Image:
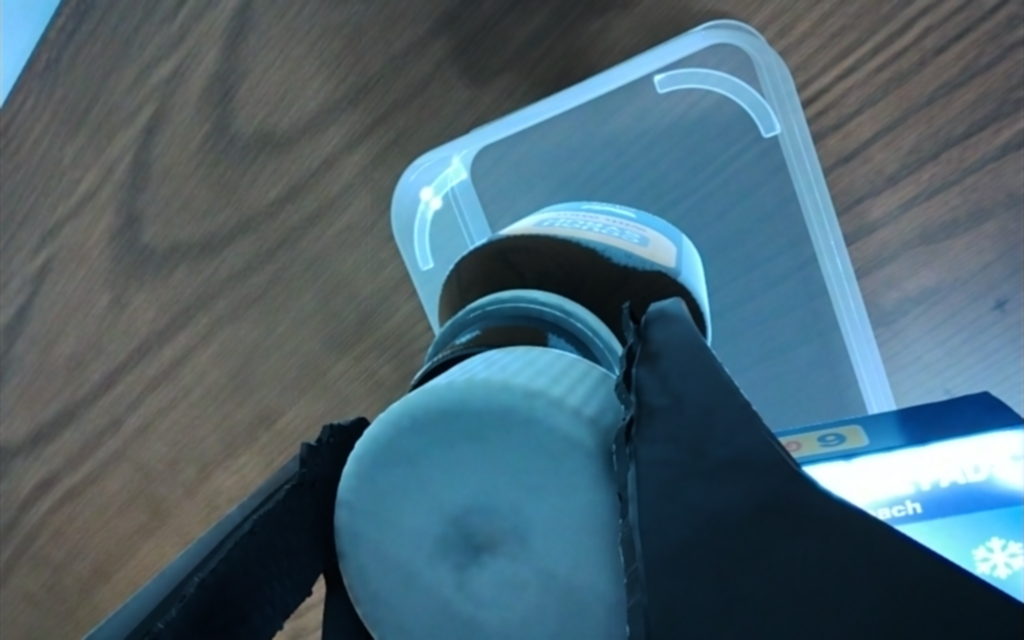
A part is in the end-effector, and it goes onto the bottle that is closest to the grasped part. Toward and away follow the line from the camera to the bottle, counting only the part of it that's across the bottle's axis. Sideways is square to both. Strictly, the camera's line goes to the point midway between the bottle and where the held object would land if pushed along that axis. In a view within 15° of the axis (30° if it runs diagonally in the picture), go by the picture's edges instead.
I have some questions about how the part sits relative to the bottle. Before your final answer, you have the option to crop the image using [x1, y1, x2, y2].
[220, 150, 710, 640]
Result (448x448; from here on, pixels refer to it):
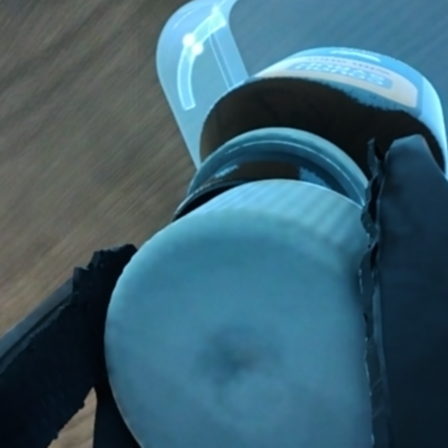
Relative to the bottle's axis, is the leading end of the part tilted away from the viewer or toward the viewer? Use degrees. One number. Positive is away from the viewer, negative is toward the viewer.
6
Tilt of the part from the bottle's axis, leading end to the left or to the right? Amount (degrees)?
Right, 5 degrees
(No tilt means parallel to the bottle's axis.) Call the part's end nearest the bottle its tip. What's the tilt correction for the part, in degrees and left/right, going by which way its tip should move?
5° left
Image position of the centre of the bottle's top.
(250, 273)
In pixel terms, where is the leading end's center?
(286, 309)
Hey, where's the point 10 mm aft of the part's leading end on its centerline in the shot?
(259, 347)
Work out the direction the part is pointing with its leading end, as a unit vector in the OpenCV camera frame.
[0.29, -0.13, 0.95]
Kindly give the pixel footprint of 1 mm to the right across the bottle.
7.8
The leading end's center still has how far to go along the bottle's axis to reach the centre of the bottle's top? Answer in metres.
0.007 m
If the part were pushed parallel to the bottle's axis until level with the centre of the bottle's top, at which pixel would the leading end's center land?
(298, 281)
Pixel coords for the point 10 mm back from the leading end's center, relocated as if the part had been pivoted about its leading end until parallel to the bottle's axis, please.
(263, 360)
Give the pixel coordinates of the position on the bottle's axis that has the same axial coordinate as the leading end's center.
(234, 300)
